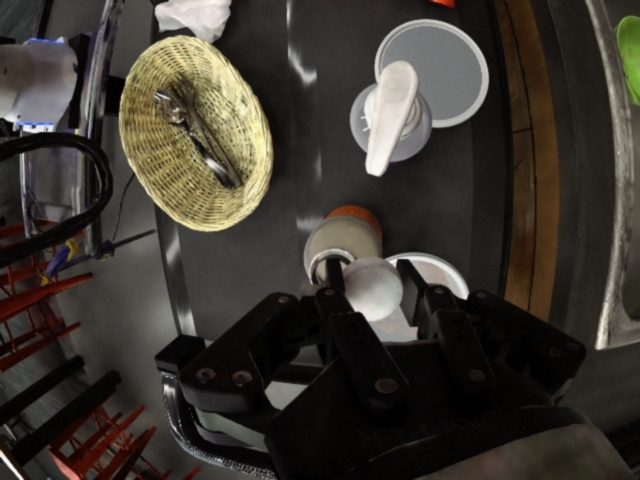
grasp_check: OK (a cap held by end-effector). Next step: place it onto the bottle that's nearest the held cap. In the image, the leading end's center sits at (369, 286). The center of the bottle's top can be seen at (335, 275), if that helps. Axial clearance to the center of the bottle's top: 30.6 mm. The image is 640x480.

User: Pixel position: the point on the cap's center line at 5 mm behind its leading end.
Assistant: (370, 291)
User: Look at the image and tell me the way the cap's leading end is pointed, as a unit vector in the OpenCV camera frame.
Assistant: [0.02, -0.40, 0.92]
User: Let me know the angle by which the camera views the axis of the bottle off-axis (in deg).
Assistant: 21°
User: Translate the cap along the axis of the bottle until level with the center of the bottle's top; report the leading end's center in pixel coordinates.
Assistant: (371, 268)
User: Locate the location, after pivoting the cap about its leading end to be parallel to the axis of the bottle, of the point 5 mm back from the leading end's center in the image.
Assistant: (368, 289)
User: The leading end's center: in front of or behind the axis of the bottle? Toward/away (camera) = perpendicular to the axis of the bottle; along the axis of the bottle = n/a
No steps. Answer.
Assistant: In front
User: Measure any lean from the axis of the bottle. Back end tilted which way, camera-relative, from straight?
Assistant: Away from the camera.
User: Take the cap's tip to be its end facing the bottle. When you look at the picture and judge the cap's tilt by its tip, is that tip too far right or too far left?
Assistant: The tip is too far left.
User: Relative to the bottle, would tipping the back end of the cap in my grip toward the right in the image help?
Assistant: No
